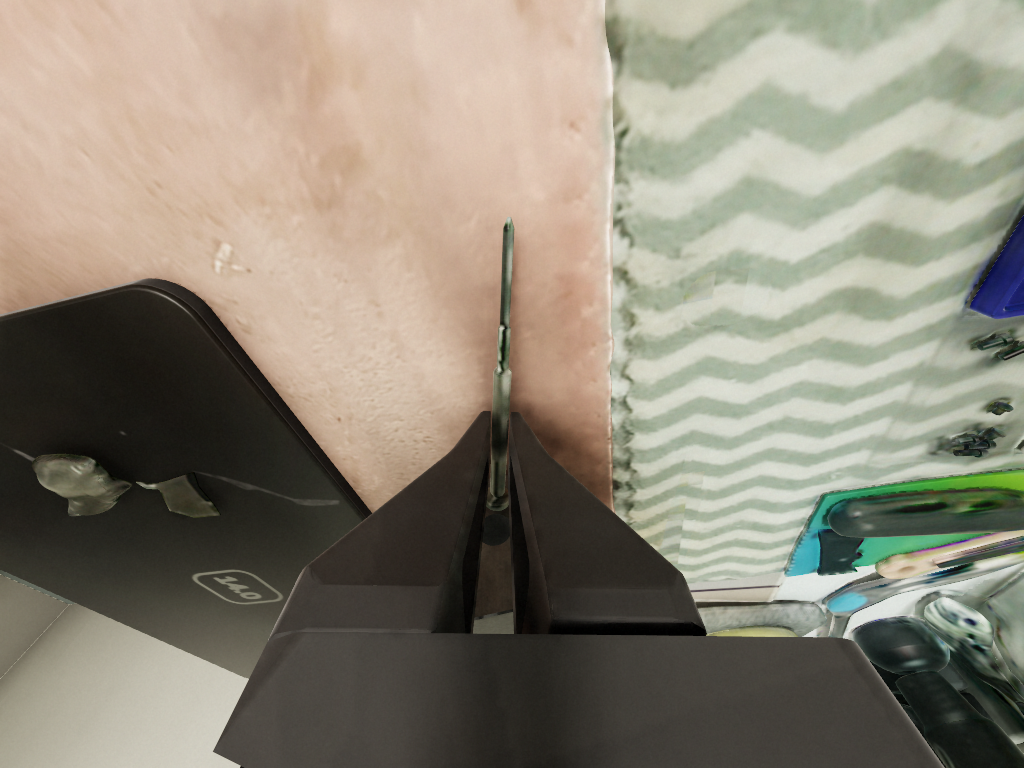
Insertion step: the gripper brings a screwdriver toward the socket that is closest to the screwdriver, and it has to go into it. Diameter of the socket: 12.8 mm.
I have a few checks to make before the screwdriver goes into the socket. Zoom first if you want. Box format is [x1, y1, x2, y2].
[440, 430, 590, 580]
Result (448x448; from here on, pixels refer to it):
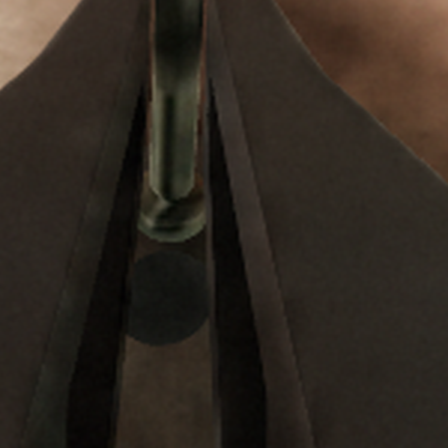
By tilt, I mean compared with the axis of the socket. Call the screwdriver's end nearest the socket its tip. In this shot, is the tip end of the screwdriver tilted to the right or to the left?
It's tilted to the left.
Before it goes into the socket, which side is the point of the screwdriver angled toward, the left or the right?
It's angled toward the left.
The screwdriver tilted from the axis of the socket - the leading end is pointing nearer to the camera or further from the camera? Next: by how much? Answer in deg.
nearer, 3.5°
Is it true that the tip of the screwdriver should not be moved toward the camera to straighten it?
Yes
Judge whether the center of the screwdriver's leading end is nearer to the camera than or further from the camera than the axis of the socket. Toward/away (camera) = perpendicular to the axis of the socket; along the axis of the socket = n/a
further
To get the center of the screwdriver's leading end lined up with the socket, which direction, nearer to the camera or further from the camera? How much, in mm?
nearer, 10 mm
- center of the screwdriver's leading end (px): (170, 214)
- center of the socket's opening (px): (163, 296)
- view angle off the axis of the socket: 31.7°
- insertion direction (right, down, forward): [0.10, 0.80, 0.59]
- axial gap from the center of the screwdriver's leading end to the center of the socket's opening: 2 mm
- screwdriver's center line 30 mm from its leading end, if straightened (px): (138, 59)
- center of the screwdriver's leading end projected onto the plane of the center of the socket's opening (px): (172, 225)
